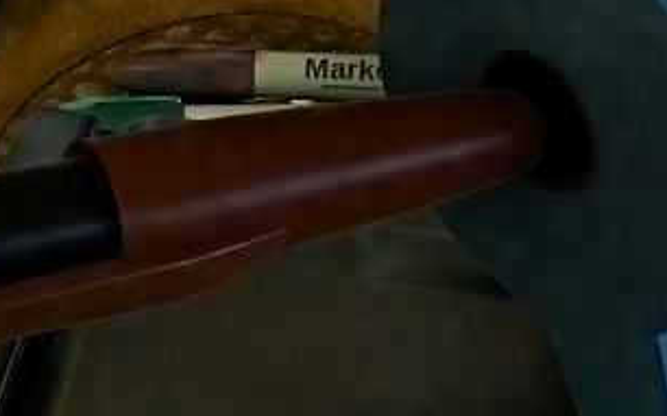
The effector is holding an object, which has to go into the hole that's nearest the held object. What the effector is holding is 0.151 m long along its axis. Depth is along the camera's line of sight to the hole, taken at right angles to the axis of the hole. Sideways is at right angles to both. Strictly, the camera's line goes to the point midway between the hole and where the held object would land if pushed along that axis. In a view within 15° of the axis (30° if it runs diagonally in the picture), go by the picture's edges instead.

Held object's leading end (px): [520, 129]
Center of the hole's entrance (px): [537, 123]
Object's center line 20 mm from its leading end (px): [302, 174]
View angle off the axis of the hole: 51°
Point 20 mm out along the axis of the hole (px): [351, 224]
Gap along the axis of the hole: 3.1 mm
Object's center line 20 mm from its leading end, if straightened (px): [328, 233]
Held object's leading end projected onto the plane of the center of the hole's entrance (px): [547, 114]
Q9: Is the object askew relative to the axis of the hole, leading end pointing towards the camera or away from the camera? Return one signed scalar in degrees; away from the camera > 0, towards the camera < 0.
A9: -1
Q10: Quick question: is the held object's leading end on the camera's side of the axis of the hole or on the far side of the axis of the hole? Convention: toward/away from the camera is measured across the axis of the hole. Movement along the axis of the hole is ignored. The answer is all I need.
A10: Camera's side
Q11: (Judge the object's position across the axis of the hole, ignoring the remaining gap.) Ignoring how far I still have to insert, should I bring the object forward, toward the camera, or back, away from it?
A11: I should bring it back.
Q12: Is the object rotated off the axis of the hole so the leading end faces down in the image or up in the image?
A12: Down
